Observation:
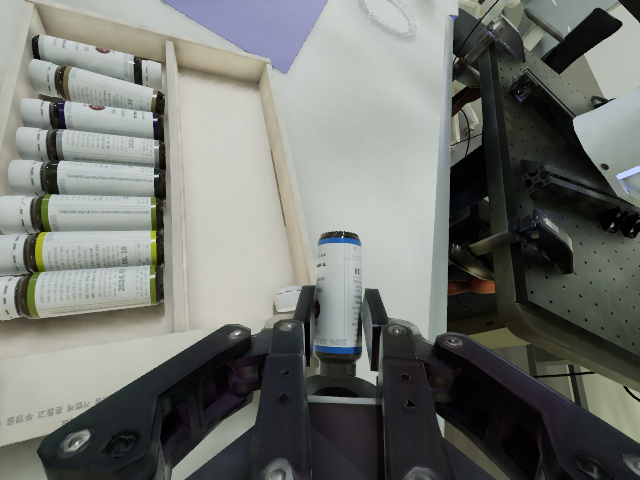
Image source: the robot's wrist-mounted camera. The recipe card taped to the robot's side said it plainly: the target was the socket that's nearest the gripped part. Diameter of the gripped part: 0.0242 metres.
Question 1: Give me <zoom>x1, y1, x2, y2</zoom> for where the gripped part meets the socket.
<zoom>210, 170, 490, 450</zoom>
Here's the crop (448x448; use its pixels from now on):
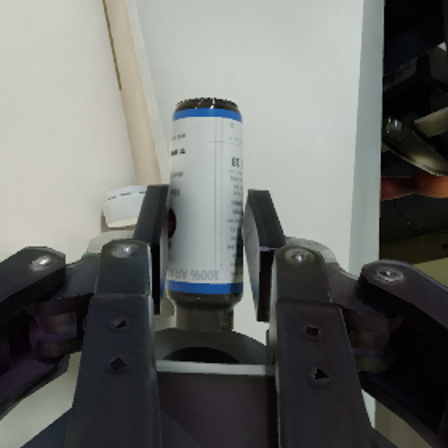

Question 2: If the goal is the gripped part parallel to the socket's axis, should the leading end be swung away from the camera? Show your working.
If it were straight, the gripped part would be seen about 61° from end-on
It's seen about 80° from end-on
Its tail end leans 80 - 61 = 19° away from the camera, so its leading end points toward the camera
Answer: yes

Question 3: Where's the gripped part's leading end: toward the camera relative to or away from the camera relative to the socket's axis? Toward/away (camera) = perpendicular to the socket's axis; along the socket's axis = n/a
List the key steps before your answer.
Leading end at [203, 326], socket at [201, 372]
Gap along the axis ≈ 8.4 mm
Pushed straight in, it lands at [203, 353]
Its miss has a component of 19.0 px away from the camera
Scale that way ≈ 2.03 px/mm
Offset = 19.0 / 2.03 = 9.4 mm
Answer: away

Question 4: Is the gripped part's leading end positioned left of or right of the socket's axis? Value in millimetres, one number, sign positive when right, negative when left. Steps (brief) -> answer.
Leading end at [203, 326], socket at [201, 372]
Gap along the axis ≈ 8.4 mm
Pushed straight in, it lands at [203, 353]
Its miss has a component of 2.1 px right
Scale that way ≈ 3.37 px/mm
Offset = 2.1 / 3.37 = 0.6 mm
Answer: 0.6
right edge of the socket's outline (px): [245, 374]
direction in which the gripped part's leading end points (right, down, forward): [-0.03, 0.97, -0.25]
